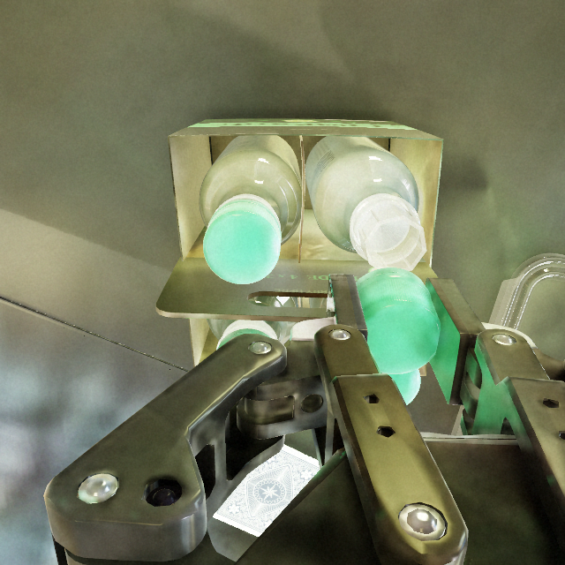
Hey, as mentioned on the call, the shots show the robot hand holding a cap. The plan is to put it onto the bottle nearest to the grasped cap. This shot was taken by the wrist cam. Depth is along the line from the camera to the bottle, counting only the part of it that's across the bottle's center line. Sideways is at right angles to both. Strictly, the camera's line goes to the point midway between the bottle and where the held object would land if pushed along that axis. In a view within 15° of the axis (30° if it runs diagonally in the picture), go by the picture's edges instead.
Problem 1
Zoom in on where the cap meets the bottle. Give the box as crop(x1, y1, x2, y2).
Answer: crop(280, 210, 520, 450)
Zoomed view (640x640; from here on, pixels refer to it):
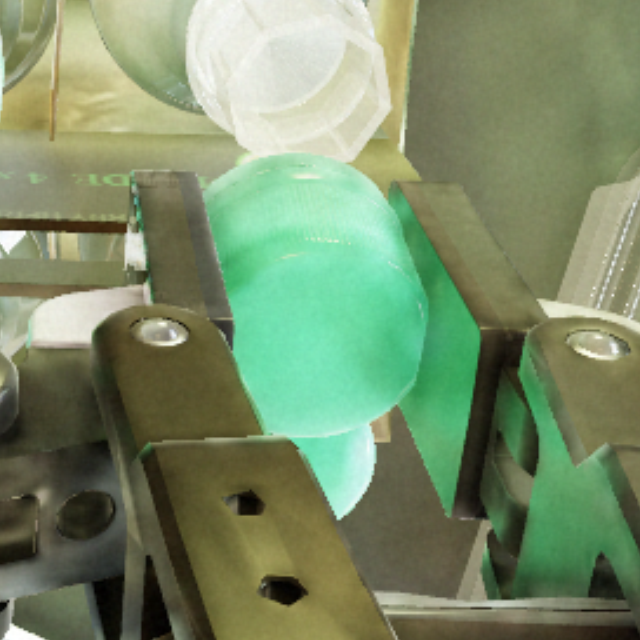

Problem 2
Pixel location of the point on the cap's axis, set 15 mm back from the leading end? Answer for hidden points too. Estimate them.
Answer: [305, 318]

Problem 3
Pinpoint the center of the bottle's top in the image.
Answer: [309, 96]

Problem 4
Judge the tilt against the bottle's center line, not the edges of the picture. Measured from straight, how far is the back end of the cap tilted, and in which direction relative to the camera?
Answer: 7°, away from the camera

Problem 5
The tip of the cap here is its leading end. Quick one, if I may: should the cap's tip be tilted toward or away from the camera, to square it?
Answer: Away

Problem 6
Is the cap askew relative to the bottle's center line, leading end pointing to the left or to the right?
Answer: right

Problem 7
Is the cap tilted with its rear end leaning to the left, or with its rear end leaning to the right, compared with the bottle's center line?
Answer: left

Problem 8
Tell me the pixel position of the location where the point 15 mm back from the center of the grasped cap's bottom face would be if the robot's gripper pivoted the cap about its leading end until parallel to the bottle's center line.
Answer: [312, 299]

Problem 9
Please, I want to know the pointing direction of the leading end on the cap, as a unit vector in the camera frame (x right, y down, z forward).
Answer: [0.03, -0.50, 0.87]

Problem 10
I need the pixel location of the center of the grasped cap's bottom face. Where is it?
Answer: [286, 245]

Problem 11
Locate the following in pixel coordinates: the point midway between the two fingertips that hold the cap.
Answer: [284, 249]

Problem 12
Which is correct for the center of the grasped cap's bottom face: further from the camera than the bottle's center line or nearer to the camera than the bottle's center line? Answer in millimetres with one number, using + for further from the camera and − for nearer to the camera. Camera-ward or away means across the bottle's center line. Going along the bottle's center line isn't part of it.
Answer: +9.2

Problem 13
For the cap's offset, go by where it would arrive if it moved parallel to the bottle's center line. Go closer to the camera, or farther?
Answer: Closer.

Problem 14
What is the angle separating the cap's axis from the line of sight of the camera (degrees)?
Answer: 33

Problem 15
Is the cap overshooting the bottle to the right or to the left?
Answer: left

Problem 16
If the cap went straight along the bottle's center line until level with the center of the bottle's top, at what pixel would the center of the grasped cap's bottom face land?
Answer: [263, 198]
